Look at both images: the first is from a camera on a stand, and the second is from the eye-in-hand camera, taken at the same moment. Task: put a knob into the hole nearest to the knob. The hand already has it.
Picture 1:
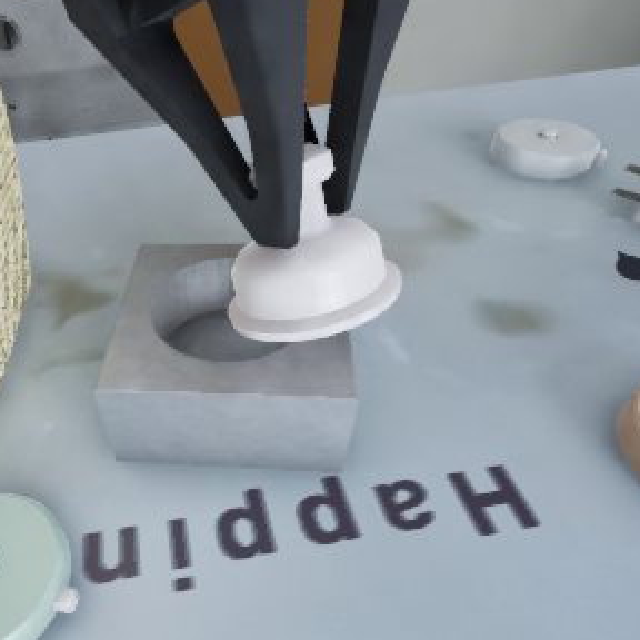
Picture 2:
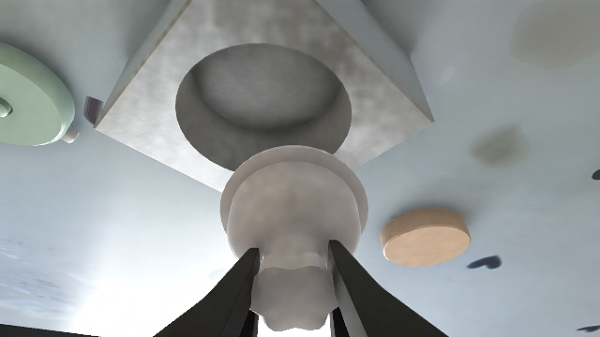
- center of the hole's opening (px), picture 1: (228, 304)
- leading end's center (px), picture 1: (312, 299)
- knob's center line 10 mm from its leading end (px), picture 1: (305, 269)
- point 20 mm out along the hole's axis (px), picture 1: (227, 257)
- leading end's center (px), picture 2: (294, 210)
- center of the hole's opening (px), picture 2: (265, 122)
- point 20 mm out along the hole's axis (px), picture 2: (261, 168)
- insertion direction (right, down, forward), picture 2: [-0.01, -0.76, 0.65]
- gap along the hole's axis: 15 mm
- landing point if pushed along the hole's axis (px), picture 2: (294, 178)
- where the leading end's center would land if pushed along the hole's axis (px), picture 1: (307, 334)

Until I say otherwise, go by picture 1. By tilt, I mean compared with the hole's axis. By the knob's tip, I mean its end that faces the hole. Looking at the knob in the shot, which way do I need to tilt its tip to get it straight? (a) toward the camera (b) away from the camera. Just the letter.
b

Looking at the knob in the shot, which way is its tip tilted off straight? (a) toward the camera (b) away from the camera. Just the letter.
a

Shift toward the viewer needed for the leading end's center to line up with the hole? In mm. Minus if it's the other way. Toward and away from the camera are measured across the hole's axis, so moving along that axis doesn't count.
-14

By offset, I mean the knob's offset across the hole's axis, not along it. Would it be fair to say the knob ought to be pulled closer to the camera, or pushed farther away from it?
pushed

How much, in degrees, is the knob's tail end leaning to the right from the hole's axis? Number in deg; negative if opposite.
-15

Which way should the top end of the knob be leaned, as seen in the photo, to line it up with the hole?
Right

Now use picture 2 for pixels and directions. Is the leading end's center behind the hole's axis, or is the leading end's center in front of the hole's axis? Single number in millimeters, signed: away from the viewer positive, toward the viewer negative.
+29

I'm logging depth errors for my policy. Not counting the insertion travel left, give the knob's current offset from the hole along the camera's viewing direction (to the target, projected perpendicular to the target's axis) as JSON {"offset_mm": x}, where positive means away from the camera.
{"offset_mm": 29}
